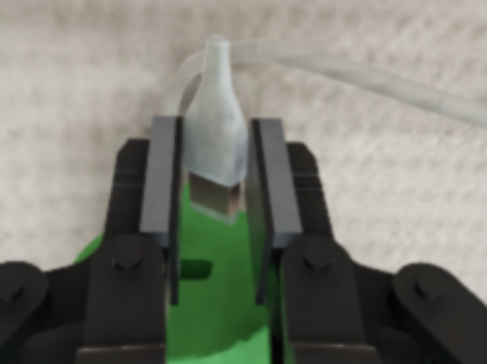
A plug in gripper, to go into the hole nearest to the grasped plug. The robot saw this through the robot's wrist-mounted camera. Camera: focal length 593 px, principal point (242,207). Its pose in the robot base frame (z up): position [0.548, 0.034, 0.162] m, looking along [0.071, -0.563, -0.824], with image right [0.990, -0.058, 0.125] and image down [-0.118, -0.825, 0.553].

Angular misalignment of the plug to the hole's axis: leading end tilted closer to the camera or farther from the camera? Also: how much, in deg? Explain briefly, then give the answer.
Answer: Leading end at (213,214)
30 mm back along its center line: (216,102)
If it were straight, that would be at (201,102)
The difference has a component of 1.1 px closer to the camera
At about 1.91 px/mm, that's 1.1 / 1.91 = 0.6 mm
Its rear end leans asin(0.6 / 30) = 1° that way, so its leading end points farther from the camera
Final answer: farther, 1°
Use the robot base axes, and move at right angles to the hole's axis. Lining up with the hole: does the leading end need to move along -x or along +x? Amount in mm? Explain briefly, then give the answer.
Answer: Move right ≈ -9.7 mm, along [1.00, 0.00, -0.01]
Move farther from the camera ≈ -1.2 mm, along [-0.01, 0.00, -1.00]
x: -9.7 × 1.0 + -1.2 × -0.01 = -9.7 mm
Final answer: -x, 9.7 mm
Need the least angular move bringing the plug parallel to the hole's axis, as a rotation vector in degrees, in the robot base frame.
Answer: [-1, 0, 6]
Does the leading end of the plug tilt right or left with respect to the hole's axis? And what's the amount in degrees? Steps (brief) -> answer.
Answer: Leading end at (213,214)
30 mm back along its center line: (216,102)
If it were straight, that would be at (201,102)
The difference has a component of 14.1 px right
At about 4.59 px/mm, that's 14.1 / 4.59 = 3.1 mm
Its rear end leans asin(3.1 / 30) = 6° that way, so its leading end points left
Final answer: left, 6°
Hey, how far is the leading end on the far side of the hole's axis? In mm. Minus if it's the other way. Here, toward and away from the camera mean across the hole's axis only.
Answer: 1.2
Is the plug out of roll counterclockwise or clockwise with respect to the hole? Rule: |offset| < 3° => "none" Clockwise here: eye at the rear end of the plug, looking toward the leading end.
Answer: clockwise
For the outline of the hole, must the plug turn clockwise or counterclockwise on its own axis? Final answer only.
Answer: counterclockwise
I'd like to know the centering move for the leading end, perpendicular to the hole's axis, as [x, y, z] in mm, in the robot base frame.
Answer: [-9.7, 0.0, 1.4]
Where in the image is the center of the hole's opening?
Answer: (181,269)
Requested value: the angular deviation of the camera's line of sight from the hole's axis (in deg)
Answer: 50°
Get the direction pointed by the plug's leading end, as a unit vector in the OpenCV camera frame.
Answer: [-0.05, 0.82, 0.57]
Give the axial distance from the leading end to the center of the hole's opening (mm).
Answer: 14.8 mm
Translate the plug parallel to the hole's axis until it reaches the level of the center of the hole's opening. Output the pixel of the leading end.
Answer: (218,261)
